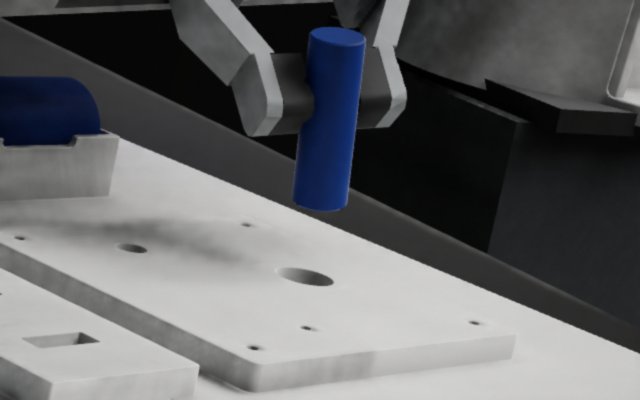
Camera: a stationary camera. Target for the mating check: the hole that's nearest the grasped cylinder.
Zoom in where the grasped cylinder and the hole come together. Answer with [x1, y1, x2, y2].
[130, 10, 520, 400]
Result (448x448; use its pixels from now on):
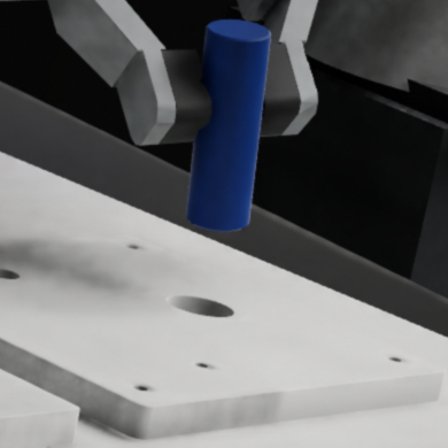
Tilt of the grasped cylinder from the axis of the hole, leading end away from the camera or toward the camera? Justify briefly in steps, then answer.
If it were straight, the grasped cylinder would be seen about 77° from end-on
It's seen about 69° from end-on
Its top leans 77 - 69 = 8° toward the camera, so its leading end points away from the camera
So: Away
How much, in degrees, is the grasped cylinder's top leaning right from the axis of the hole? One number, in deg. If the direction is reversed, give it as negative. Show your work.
Leading end at (217, 220)
30 mm back along its center line: (230, 104)
If it were straight, that would be at (242, 101)
The difference has a component of 11.0 px left
At about 4.16 px/mm, that's 11.0 / 4.16 = 2.6 mm
Its top leans asin(2.6 / 30) = 5° that way, so its leading end points right
So: -5
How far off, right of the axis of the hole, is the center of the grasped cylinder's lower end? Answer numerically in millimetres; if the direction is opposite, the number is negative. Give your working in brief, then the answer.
Leading end at (217, 220), hole at (200, 305)
Gap along the axis ≈ 21.9 mm
Pushed straight in, it lands at (199, 305)
Its miss has a component of 1.1 px left
Scale that way ≈ 4.08 px/mm
Offset = 1.1 / 4.08 = 0.3 mm
So: -0.3
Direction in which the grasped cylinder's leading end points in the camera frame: [-0.10, 0.93, 0.36]
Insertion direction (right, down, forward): [-0.20, 0.95, 0.22]
